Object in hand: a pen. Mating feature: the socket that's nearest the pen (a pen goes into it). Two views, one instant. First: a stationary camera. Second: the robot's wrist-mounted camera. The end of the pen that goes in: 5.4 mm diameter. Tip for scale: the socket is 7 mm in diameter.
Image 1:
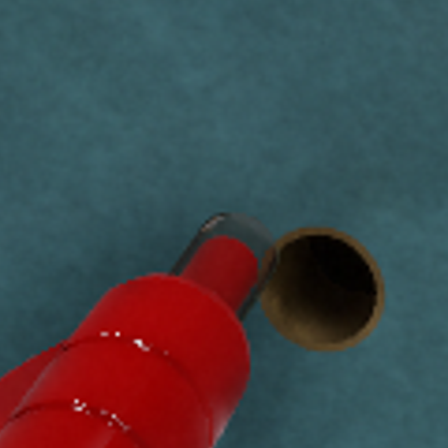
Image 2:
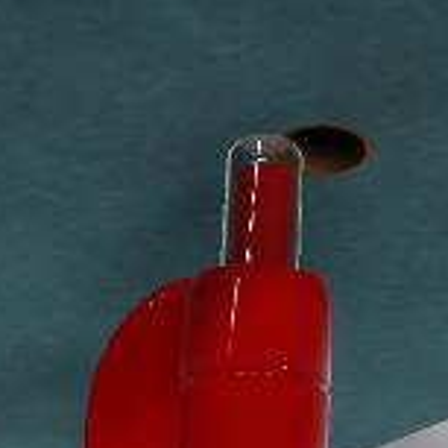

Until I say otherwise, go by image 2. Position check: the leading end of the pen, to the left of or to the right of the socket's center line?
Left
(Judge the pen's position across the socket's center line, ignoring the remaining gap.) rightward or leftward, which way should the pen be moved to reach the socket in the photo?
rightward
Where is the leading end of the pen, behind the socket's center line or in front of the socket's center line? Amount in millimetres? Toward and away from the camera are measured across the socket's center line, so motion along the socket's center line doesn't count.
4.0 mm in front
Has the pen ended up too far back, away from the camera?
No
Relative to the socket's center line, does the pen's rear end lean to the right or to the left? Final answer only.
Left
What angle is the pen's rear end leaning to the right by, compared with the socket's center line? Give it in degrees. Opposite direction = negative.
-6
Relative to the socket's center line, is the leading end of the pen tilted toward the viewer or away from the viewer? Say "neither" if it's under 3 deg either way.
Toward
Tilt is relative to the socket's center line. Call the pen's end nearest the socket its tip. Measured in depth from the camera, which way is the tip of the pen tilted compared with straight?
Toward the camera
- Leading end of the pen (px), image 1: (244, 240)
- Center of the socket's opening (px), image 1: (321, 289)
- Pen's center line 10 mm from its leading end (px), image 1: (187, 324)
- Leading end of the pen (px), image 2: (266, 141)
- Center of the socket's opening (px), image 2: (319, 151)
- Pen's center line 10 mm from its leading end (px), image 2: (260, 257)
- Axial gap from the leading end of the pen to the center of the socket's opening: 1.6 mm
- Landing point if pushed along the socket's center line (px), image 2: (264, 126)
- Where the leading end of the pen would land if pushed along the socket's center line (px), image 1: (251, 232)
